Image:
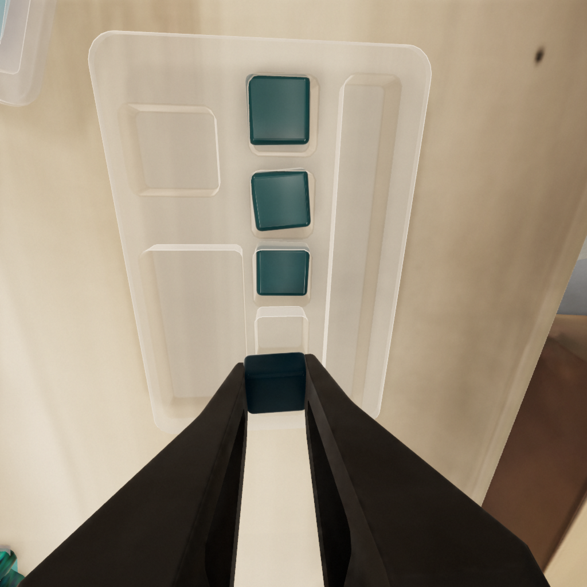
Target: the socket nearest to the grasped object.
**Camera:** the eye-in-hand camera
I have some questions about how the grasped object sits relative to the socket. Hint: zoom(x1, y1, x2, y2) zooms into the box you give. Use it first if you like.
zoom(180, 280, 340, 440)
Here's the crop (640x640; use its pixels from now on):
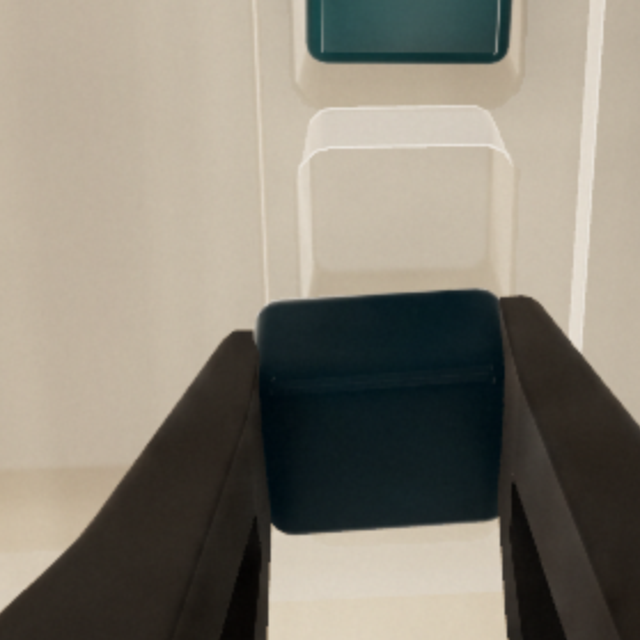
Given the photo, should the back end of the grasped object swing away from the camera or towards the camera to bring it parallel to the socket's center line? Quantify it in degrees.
towards, 11°
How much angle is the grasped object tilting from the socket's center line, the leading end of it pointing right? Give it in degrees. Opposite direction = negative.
+1
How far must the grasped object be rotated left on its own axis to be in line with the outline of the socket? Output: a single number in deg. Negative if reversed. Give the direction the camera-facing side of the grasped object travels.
-3
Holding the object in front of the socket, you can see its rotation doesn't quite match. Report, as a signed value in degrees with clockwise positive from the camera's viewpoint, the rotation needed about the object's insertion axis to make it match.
+3 degrees
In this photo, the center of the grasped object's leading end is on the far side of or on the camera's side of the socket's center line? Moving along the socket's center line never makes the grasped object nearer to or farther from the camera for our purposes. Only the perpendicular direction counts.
camera's side
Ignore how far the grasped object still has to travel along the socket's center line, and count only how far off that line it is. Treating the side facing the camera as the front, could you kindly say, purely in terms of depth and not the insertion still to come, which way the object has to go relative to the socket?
Toward the back
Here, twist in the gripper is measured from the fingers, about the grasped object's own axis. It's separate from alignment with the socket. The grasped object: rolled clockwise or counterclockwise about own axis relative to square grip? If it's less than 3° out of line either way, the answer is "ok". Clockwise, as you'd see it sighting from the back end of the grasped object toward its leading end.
ok
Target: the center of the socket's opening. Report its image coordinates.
(406, 248)
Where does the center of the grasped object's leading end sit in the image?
(382, 367)
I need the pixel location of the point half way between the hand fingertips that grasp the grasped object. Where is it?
(382, 367)
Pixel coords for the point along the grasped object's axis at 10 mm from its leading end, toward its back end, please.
(386, 462)
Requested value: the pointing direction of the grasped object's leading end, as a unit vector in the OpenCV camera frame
[-0.08, -0.57, 0.82]
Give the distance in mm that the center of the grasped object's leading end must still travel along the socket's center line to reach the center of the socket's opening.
24 mm
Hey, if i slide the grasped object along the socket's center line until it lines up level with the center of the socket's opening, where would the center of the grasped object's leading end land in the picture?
(375, 227)
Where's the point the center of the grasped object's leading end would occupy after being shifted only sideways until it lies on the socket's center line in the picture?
(420, 391)
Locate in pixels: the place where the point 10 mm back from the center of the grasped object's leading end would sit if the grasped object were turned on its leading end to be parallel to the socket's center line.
(387, 443)
